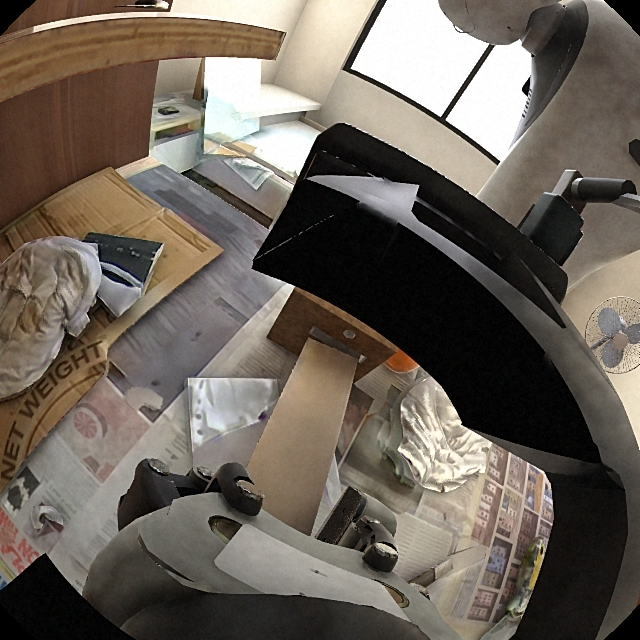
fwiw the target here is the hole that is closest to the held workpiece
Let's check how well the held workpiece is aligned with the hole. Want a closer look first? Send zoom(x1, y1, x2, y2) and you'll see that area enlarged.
zoom(180, 270, 480, 570)
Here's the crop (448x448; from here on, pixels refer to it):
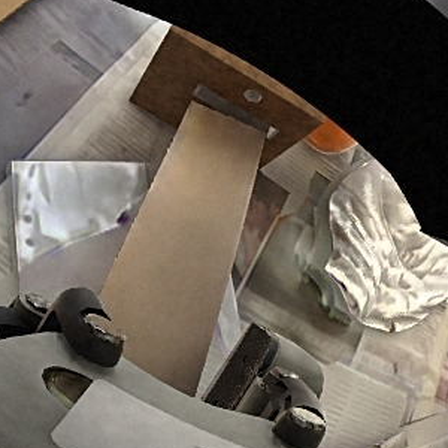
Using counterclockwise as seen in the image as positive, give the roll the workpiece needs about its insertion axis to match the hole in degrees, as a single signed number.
-8.7
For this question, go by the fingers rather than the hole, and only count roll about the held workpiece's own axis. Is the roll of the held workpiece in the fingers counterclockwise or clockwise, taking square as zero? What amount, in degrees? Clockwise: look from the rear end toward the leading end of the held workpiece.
Counterclockwise, 2.5°
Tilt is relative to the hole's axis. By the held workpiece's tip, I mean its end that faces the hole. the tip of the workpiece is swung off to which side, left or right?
left
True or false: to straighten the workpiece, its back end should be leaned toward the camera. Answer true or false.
false
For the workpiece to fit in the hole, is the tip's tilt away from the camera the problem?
Yes
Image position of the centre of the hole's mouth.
(235, 112)
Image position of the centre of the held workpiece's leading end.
(227, 120)
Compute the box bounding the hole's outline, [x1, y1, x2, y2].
[194, 86, 276, 137]
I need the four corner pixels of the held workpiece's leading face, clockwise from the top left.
(192, 98), (266, 132), (261, 140), (189, 107)
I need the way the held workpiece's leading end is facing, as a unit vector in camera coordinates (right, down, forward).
[0.24, -0.54, 0.81]
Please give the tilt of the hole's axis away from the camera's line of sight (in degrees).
52.6°
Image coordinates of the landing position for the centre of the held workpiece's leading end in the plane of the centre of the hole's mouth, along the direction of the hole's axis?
(232, 108)
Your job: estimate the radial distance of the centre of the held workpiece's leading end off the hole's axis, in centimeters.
0.38 cm
